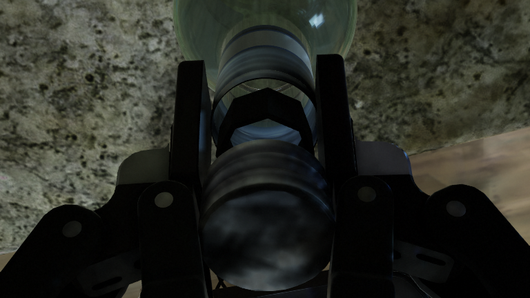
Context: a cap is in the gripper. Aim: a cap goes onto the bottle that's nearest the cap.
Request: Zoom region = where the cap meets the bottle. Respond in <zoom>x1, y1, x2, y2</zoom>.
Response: <zoom>190, 50, 430, 290</zoom>
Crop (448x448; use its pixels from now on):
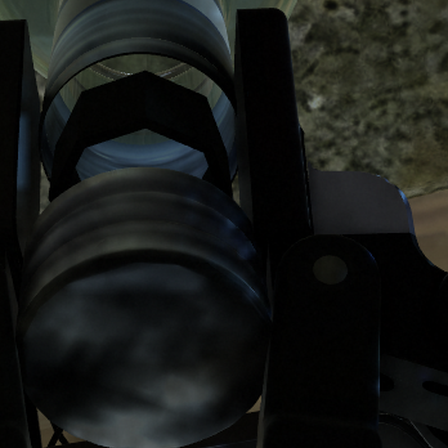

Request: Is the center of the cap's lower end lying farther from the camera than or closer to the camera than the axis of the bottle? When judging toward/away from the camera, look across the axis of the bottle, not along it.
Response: farther

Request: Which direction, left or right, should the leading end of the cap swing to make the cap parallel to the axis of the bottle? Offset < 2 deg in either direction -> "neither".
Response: neither

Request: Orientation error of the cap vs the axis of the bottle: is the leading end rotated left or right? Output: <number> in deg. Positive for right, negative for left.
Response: -1.1

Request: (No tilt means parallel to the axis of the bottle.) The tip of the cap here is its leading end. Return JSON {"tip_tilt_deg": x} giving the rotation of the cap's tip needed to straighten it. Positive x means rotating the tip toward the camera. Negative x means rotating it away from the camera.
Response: {"tip_tilt_deg": -4.2}

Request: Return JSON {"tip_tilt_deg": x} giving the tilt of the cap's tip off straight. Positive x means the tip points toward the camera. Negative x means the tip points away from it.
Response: {"tip_tilt_deg": 4.2}

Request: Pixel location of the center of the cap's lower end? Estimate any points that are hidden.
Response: [142, 263]

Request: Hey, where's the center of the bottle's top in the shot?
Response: [141, 202]

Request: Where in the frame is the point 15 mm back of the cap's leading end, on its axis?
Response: [145, 342]

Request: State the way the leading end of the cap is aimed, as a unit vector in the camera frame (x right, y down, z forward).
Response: [-0.02, -0.55, 0.83]

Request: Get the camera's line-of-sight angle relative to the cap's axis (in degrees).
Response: 37.3 deg

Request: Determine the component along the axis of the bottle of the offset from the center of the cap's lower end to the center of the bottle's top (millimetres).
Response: 10 mm

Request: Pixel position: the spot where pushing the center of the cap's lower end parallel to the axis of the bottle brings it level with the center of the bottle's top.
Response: [142, 222]

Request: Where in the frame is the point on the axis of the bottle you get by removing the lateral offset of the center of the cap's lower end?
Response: [141, 242]
